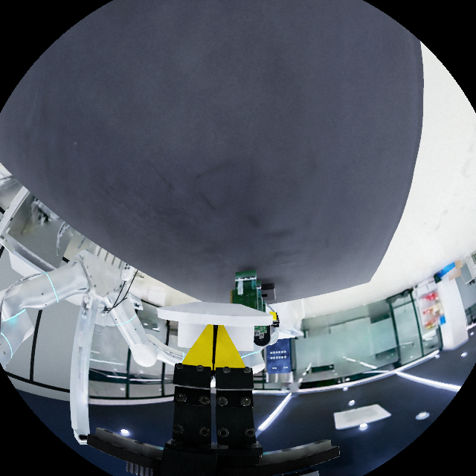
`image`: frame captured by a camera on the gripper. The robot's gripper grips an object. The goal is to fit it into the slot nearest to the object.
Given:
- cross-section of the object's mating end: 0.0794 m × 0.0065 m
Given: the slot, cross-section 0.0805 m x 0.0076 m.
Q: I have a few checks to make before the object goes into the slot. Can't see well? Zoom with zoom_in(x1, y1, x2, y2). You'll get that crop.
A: zoom_in(40, 190, 310, 460)
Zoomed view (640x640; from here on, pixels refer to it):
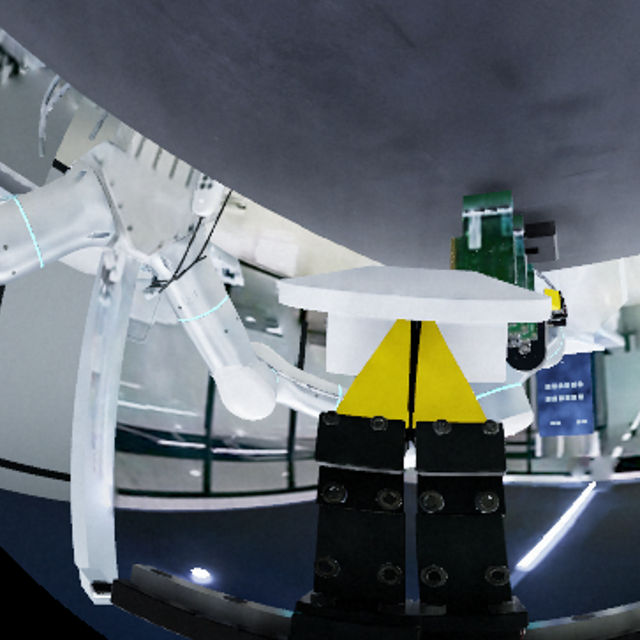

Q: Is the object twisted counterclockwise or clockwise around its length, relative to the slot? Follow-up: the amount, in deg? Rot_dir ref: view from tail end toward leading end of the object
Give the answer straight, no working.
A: Clockwise, 7°

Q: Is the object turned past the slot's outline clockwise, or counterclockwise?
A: clockwise

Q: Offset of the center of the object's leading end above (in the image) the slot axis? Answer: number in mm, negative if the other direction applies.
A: -1

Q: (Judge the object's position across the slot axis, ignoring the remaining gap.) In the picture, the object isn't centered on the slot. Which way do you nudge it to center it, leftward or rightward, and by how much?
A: Rightward, 28 mm

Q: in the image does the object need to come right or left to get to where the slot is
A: right

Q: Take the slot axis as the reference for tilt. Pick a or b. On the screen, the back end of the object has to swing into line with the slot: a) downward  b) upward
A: a

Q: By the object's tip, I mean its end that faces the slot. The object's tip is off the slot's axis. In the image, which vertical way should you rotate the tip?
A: Up

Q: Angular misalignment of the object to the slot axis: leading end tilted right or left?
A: Left

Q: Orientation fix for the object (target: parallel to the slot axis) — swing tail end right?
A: No

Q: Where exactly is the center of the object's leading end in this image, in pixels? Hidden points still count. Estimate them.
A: (423, 272)

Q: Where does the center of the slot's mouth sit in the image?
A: (505, 253)

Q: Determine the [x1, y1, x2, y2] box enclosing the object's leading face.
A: [378, 265, 468, 279]

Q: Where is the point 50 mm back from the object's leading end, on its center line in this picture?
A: (422, 275)

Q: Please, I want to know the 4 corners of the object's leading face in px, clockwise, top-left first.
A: (378, 265), (468, 270), (467, 279), (378, 273)

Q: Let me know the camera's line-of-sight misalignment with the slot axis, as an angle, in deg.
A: 11°

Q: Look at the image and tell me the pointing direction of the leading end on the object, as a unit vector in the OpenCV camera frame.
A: [-0.09, 0.31, 0.95]

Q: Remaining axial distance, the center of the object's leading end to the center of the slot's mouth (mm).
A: Hard to tell when looking along the axis: probably 199 to 255 mm. A look from the side would settle it.

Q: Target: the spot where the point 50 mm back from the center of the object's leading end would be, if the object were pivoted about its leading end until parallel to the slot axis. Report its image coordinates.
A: (397, 280)

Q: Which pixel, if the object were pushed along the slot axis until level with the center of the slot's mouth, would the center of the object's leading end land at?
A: (483, 254)
